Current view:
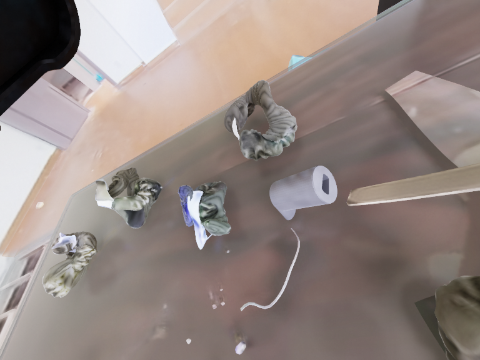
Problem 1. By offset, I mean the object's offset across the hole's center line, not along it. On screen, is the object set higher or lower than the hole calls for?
lower

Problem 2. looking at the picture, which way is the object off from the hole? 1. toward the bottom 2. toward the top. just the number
1

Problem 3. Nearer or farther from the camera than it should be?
nearer
